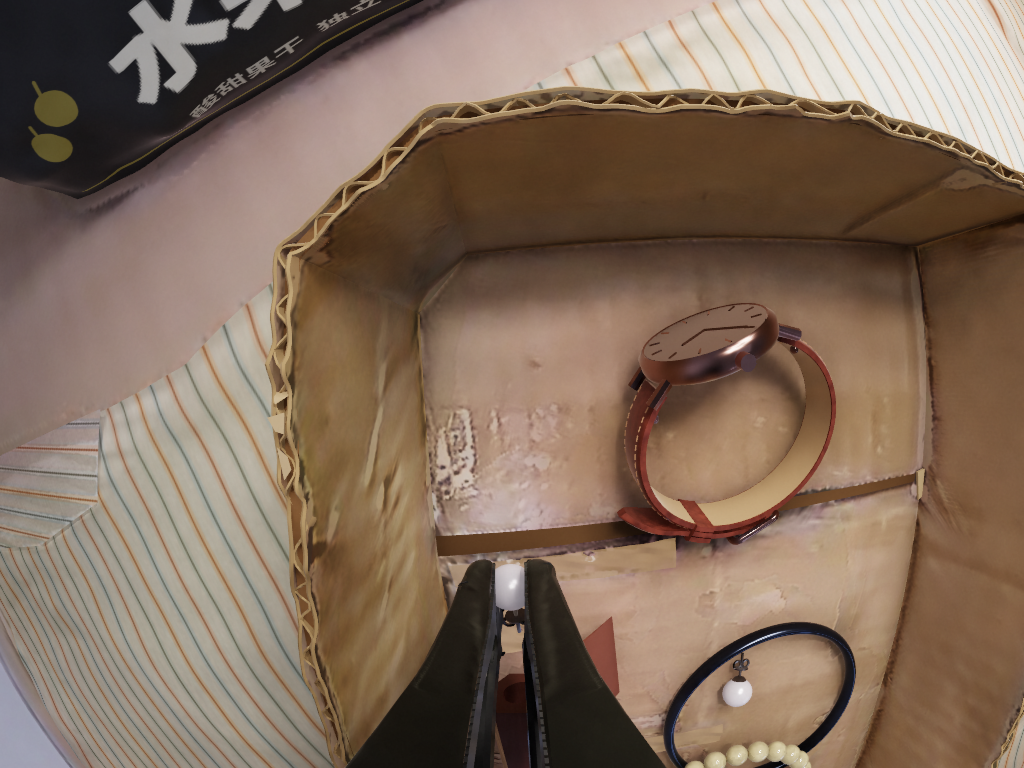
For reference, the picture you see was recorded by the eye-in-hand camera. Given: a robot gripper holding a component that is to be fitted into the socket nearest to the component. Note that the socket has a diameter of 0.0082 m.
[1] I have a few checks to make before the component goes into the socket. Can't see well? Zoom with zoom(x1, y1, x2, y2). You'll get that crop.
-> zoom(400, 520, 630, 750)
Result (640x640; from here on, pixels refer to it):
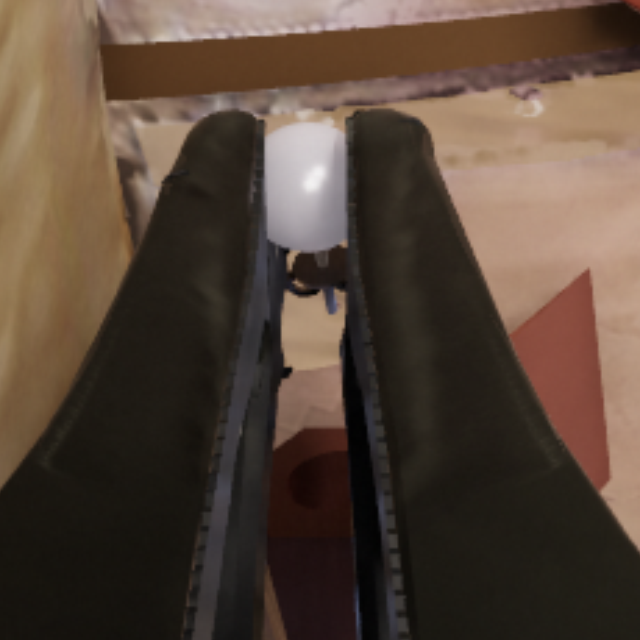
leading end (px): (332, 312)
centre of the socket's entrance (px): (335, 479)
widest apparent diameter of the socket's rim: 99 px
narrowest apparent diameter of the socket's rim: 58 px
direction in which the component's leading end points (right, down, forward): [0.14, 0.94, 0.32]
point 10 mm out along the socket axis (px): (316, 387)
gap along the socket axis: 17.9 mm
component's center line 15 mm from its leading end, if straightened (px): (301, 143)
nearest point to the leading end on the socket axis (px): (299, 308)
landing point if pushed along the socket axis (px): (366, 485)
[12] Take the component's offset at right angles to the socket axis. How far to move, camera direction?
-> 1.6 mm away from the camera.
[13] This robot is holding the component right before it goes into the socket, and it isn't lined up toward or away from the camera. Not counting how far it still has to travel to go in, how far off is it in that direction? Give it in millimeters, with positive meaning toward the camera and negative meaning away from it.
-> +1.6 mm
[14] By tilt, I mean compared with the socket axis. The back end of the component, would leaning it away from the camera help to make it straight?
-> Yes
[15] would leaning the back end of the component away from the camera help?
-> yes
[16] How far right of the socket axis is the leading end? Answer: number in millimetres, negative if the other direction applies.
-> 2.4
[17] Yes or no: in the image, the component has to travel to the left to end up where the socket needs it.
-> Yes
